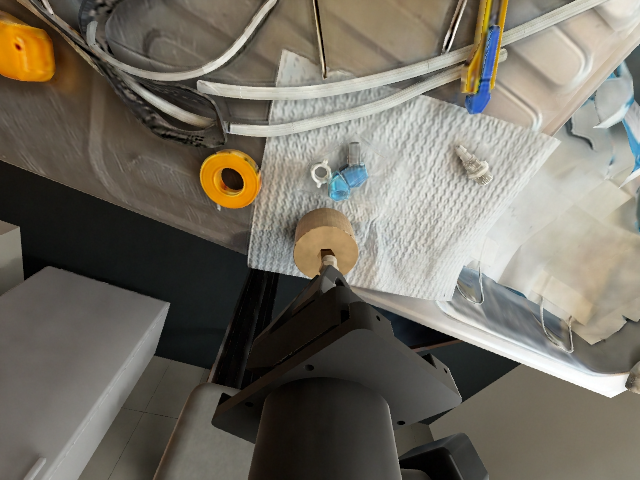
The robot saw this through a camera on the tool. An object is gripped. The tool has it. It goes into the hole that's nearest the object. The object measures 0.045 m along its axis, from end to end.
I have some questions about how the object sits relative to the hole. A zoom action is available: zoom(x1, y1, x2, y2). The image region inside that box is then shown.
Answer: zoom(270, 210, 370, 310)
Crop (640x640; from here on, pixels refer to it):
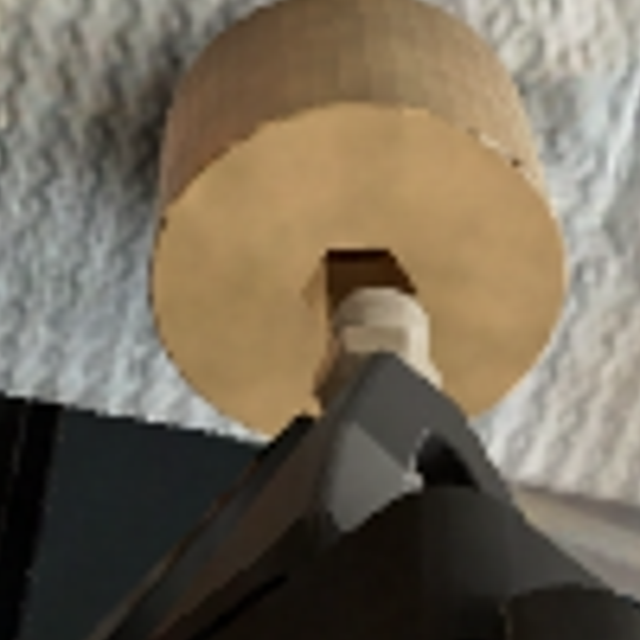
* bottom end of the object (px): [379, 326]
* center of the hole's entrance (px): [358, 292]
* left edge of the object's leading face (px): [331, 328]
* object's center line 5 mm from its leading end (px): [378, 346]
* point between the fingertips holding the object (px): [375, 413]
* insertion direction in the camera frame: [-0.03, -0.51, 0.86]
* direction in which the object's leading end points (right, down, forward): [0.07, -0.46, 0.88]
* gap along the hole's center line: 16.9 mm
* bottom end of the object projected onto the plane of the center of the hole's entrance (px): [372, 260]
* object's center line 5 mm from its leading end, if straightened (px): [382, 348]
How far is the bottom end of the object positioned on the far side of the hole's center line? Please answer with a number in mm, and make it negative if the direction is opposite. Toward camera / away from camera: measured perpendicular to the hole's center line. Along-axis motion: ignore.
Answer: -5.4
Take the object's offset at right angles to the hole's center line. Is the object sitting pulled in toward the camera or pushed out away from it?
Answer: Pulled in toward the camera, 5.4 mm.
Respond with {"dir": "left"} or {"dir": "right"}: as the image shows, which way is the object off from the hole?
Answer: {"dir": "right"}
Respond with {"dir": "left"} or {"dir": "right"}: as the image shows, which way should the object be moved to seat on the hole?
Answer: {"dir": "left"}
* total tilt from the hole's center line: 7°
